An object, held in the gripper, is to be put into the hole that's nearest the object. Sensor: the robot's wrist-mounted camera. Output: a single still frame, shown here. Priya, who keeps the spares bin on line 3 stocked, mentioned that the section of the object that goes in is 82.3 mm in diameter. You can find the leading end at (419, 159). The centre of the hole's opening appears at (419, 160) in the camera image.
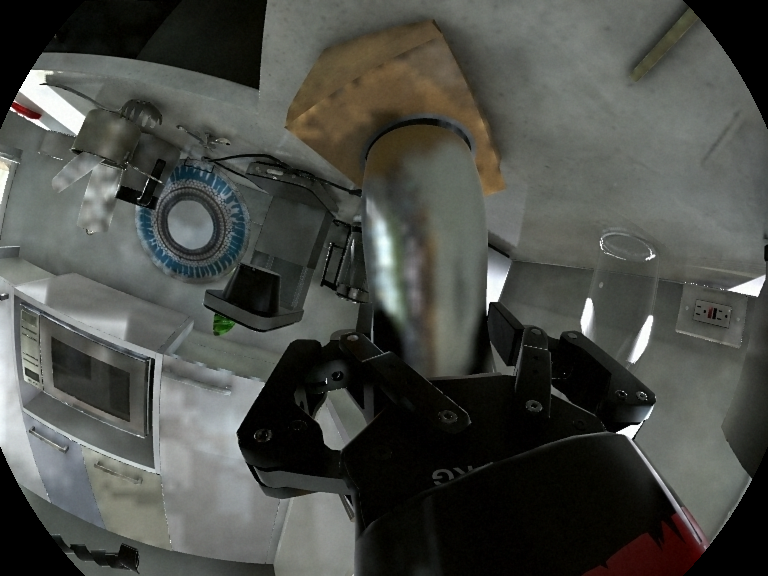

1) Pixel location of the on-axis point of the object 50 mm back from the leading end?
(423, 214)

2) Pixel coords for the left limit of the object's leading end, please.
(371, 166)

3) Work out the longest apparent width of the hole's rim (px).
107 px

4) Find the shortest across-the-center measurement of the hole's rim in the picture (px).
73 px

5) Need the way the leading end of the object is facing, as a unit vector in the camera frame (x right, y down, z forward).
[0.00, -0.97, 0.25]

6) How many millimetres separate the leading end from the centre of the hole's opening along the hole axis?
6.7 mm

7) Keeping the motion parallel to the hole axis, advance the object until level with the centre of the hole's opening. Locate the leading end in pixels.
(417, 153)

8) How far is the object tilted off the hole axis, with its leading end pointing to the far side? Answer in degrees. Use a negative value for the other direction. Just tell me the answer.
-3

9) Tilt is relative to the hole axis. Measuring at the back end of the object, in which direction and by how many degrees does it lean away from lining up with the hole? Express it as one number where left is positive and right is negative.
+7°

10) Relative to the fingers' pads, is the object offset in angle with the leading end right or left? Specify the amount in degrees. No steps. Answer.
Right, 1°

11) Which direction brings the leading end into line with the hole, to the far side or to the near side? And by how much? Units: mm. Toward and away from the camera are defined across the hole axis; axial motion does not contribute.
Far side, 8.1 mm
